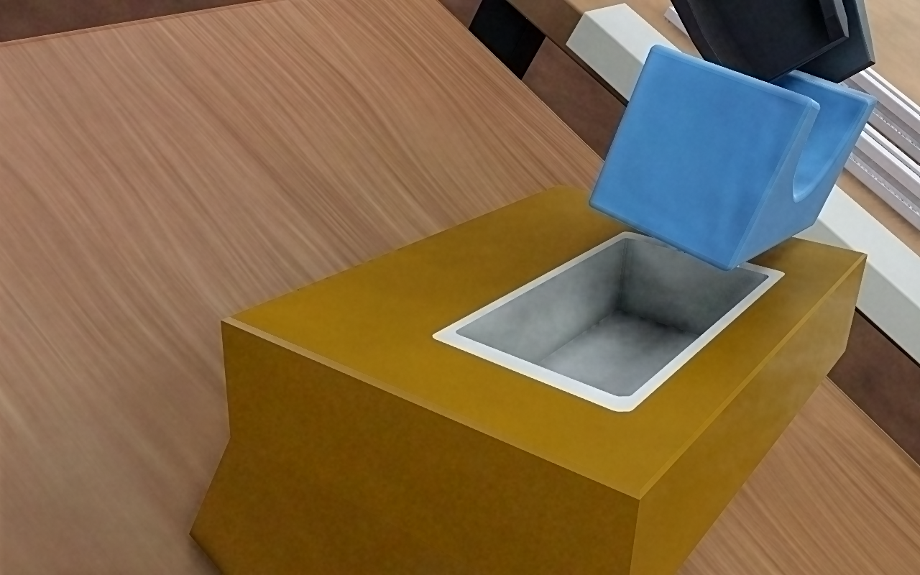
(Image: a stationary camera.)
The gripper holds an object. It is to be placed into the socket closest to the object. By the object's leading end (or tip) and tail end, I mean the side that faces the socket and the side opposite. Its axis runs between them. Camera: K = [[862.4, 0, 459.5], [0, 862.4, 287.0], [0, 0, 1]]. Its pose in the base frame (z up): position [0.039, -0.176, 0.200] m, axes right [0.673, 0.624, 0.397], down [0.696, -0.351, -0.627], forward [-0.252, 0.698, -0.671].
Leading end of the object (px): (710, 217)
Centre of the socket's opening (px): (625, 301)
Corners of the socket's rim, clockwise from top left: (448, 334), (625, 237), (772, 274), (626, 399)
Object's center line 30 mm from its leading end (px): (769, 75)
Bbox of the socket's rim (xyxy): [448, 237, 772, 399]
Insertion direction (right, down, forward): [-0.03, 0.92, 0.39]
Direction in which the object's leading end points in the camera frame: [-0.26, 0.88, 0.39]
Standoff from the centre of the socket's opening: 12 mm
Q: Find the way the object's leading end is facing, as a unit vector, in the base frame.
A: [0.34, -0.20, -0.92]
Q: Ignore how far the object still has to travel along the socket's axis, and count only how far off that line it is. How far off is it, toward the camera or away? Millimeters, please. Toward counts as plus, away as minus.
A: -20 mm
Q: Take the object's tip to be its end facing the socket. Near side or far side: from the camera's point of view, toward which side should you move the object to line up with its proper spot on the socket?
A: Near side
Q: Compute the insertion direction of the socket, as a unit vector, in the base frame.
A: [0.52, -0.07, -0.85]
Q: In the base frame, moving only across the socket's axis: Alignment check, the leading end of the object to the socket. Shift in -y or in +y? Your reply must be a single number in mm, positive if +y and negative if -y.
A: -24
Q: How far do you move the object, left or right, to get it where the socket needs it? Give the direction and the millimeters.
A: 14 mm left
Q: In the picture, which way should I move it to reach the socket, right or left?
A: left
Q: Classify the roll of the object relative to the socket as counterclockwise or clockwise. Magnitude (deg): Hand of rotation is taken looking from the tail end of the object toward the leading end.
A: Counterclockwise, 1°
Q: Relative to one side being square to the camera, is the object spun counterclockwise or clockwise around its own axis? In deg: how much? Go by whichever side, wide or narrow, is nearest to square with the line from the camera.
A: Clockwise, 15°
